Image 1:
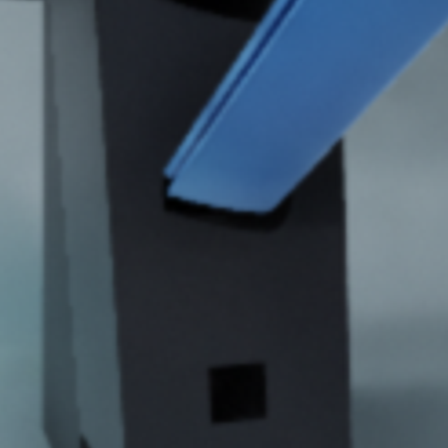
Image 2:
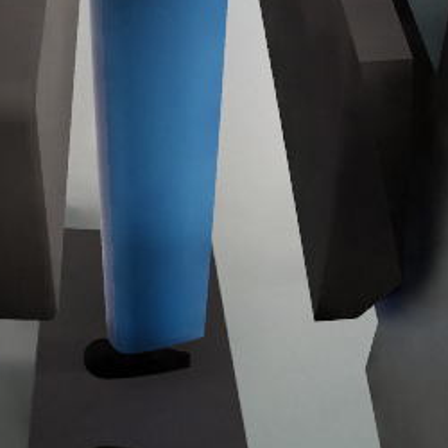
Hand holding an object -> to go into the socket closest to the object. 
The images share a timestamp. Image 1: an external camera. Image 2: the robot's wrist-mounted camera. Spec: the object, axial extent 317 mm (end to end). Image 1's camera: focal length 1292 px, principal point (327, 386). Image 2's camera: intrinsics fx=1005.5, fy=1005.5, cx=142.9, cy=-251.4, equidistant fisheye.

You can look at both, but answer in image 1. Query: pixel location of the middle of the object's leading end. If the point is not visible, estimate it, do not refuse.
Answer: (224, 180)
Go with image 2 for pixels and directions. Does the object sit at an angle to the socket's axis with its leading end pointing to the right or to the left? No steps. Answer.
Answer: Right
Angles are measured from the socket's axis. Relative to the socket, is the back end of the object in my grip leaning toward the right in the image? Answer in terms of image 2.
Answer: No
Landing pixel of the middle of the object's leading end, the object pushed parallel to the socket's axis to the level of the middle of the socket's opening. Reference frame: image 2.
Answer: (152, 366)
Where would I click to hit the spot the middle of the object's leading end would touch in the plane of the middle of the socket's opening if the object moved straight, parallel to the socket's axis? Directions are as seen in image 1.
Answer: (210, 177)
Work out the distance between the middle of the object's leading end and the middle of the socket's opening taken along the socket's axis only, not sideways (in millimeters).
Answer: 6.9 mm
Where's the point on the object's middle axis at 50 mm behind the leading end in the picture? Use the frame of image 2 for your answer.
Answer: (157, 83)
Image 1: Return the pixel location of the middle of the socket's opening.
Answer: (228, 192)
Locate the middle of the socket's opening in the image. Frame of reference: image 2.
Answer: (136, 359)
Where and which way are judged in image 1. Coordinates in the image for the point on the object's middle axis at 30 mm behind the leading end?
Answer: (318, 61)
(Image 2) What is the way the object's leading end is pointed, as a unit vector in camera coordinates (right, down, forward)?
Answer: [0.00, 0.89, 0.45]
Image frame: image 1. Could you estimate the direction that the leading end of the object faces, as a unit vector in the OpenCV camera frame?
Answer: [-0.34, 0.20, 0.92]
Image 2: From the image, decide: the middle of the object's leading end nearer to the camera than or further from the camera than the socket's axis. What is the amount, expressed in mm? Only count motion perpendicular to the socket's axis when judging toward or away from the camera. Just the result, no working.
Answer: Nearer, 1.5 mm
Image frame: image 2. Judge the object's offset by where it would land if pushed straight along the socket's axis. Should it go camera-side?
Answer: No.
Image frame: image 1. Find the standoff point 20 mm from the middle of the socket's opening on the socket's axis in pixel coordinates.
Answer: (277, 201)
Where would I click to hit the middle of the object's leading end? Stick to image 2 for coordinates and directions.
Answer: (155, 330)
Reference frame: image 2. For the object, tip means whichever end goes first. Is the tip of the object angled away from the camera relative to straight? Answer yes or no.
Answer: yes
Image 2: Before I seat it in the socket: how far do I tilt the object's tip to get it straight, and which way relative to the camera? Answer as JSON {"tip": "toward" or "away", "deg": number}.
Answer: {"tip": "toward", "deg": 22}
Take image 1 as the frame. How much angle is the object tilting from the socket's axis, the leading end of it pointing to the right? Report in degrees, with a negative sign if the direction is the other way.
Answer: -3
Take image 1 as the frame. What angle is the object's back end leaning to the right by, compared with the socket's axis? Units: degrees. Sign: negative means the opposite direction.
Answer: 3
